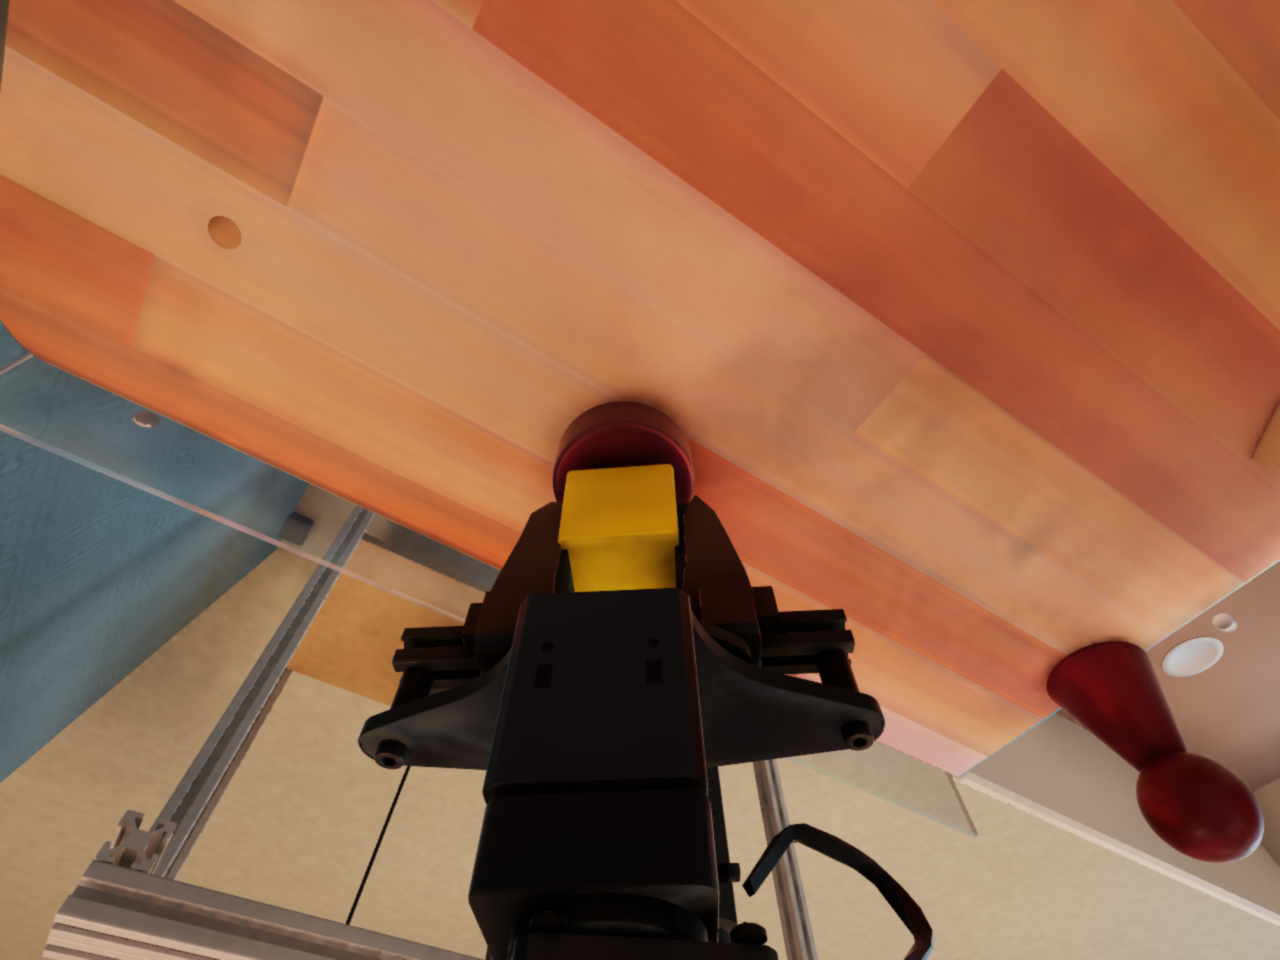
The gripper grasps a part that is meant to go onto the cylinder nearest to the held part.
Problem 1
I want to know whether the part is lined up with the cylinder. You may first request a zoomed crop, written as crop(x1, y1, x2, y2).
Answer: crop(490, 350, 760, 620)
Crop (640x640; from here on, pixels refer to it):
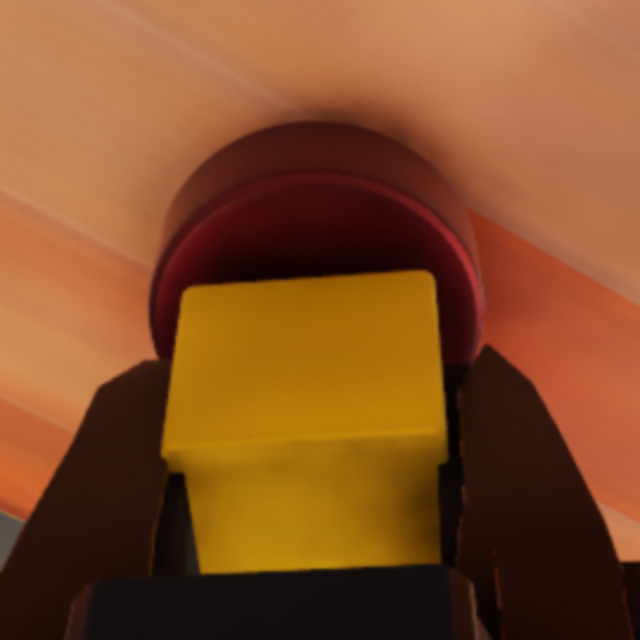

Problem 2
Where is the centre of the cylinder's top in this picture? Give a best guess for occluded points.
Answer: [316, 326]

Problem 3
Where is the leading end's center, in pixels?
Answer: [318, 368]

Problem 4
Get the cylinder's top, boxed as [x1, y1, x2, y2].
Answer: [150, 179, 481, 458]

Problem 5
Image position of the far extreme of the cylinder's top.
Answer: [314, 459]

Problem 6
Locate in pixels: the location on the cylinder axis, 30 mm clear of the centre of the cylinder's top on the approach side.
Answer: [313, 477]

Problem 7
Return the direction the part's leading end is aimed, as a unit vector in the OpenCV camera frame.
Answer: [-0.01, -0.61, 0.79]

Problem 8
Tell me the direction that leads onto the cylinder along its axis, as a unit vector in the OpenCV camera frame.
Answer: [-0.01, -0.53, 0.85]

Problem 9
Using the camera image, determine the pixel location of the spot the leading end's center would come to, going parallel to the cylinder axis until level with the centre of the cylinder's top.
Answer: [319, 347]

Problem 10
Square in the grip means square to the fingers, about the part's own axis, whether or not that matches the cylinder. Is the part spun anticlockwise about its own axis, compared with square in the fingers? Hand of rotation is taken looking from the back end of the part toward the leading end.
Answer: Yes

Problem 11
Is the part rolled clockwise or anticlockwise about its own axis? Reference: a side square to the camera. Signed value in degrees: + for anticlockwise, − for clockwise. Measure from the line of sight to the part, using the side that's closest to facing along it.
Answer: 6

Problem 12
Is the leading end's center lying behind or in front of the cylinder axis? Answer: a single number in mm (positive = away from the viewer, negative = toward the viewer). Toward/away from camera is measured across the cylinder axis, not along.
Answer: 3

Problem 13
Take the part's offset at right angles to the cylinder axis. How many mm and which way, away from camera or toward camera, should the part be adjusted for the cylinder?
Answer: 3 mm toward the camera.

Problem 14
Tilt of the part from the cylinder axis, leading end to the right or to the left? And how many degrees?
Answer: 0 deg

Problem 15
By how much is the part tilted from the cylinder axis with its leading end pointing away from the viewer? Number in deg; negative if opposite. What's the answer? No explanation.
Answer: -5

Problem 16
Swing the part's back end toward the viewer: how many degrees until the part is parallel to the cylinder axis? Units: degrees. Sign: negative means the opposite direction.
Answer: 5

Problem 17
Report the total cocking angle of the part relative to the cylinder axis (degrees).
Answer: 5 deg
